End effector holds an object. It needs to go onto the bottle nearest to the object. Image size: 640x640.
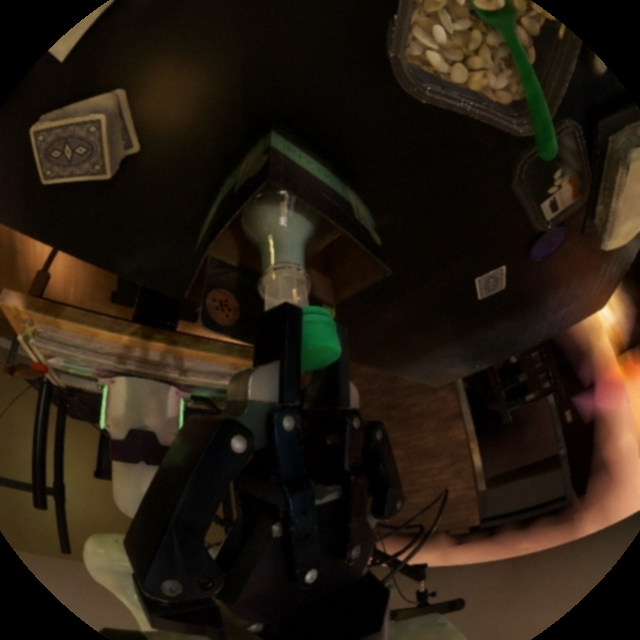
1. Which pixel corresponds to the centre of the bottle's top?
(286, 314)
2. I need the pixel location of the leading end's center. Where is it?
(304, 322)
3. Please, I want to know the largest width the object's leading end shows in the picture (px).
57
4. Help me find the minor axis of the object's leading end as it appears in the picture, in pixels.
31
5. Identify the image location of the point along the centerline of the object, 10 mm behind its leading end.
(308, 342)
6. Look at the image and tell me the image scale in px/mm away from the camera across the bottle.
1.2
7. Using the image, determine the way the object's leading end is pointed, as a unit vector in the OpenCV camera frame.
[-0.19, -0.82, 0.53]
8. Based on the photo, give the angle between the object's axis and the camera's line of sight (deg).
58
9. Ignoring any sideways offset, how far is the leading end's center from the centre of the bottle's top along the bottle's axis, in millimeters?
5.3 mm
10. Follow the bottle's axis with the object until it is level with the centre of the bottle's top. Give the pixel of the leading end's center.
(303, 312)
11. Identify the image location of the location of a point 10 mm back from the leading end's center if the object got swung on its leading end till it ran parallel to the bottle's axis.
(306, 343)
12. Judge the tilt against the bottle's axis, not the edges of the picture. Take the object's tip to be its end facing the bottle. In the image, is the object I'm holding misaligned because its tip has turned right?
No
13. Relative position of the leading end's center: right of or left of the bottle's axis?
right
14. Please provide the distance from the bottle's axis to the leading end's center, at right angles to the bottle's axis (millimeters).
7.5
